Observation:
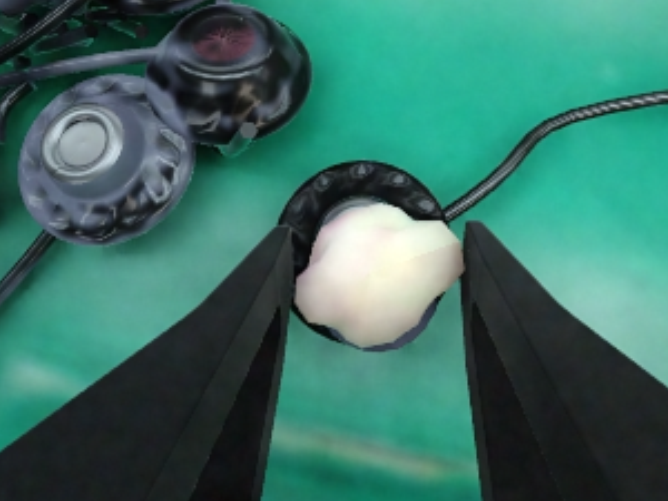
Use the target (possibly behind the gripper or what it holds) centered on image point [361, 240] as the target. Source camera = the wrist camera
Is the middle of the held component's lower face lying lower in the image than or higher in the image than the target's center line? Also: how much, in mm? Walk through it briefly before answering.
Bottom at (376, 284), target at (361, 240)
Gap along the axis ≈ 1.4 mm
Pushed straight on, it lands at (376, 284)
Its miss has a component of 44.5 px toward the bottom of the picture
Scale that way ≈ 5.09 px/mm
Offset = 44.5 / 5.09 = 8.7 mm
So: lower, 8.7 mm

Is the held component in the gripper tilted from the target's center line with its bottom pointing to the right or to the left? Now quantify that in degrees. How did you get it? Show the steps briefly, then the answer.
Bottom at (376, 284)
10 mm back along its center line: (375, 280)
If it were straight, that would be at (375, 280)
The difference has a component of 0.1 px to the left
At about 5.47 px/mm, that's 0.1 / 5.47 = 0.0 mm
Its tail end leans asin(0.0 / 10) = 0° that way
So: 0°

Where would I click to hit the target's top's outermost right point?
(406, 240)

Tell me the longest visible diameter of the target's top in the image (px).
92 px

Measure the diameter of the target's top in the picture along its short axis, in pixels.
89 px
